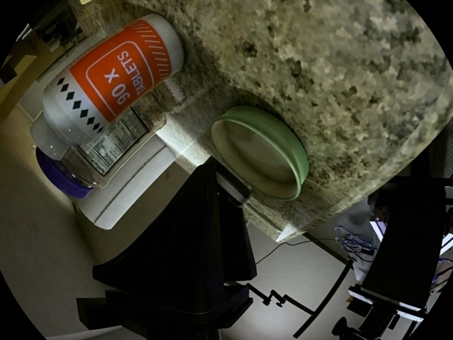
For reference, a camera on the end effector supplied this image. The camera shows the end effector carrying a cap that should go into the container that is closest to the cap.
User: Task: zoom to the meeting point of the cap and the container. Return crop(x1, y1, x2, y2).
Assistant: crop(150, 50, 330, 230)
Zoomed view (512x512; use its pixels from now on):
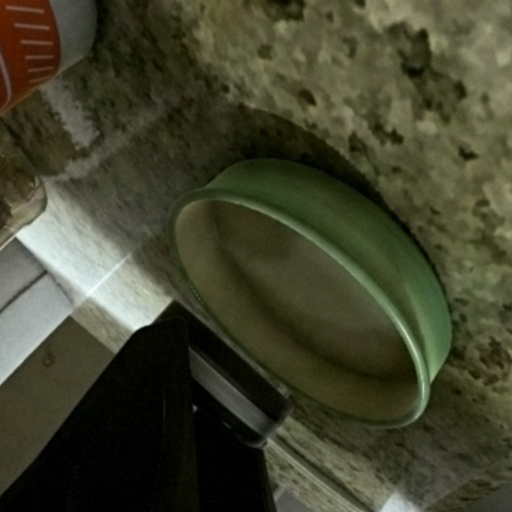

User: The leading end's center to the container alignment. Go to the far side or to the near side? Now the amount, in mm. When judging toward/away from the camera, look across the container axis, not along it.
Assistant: near side, 12.6 mm

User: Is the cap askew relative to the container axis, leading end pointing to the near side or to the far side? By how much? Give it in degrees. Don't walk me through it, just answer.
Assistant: near side, 16°

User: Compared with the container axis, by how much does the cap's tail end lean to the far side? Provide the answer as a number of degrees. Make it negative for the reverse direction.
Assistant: 16
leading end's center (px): [234, 353]
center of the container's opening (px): [283, 325]
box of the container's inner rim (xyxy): [172, 202, 415, 423]
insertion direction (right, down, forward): [0.65, -0.71, 0.28]
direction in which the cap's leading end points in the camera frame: [0.67, -0.74, 0.01]
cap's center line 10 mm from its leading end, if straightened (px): [208, 382]
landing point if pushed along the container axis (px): [257, 328]
